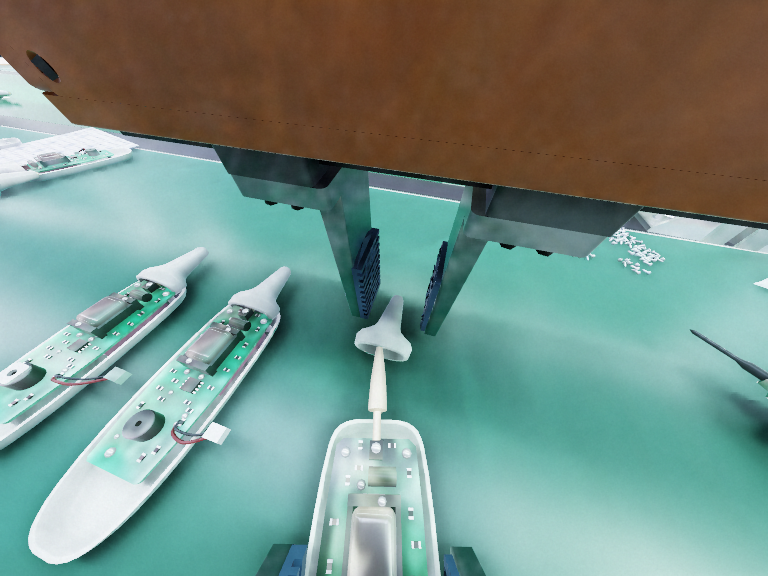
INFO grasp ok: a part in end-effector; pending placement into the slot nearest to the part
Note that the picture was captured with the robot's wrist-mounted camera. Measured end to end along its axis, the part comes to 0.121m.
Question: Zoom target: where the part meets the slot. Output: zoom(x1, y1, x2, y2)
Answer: zoom(330, 320, 460, 450)
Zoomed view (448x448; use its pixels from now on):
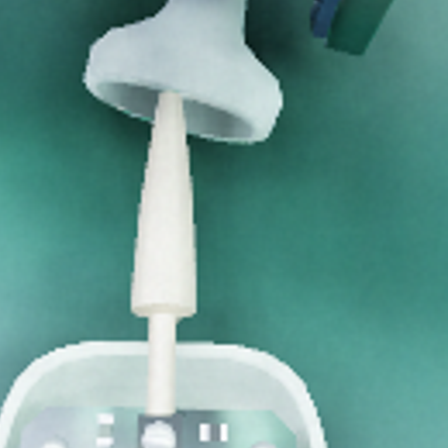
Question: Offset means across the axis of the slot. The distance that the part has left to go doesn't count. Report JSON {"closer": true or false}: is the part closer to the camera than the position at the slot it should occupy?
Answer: {"closer": true}
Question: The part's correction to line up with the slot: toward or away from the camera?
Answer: Away
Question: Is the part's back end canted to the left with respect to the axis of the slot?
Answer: no
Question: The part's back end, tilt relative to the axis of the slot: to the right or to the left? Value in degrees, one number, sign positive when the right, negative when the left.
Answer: 16
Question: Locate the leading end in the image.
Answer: (170, 96)
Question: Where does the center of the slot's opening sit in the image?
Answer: (174, 109)
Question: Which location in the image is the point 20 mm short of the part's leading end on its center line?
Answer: (164, 265)
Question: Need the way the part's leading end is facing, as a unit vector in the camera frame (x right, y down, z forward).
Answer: [0.02, -0.75, 0.66]
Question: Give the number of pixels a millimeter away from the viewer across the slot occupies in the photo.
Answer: 3.4
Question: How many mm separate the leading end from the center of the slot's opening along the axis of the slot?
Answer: 1.8 mm
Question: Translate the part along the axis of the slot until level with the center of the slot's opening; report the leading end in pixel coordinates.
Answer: (174, 83)
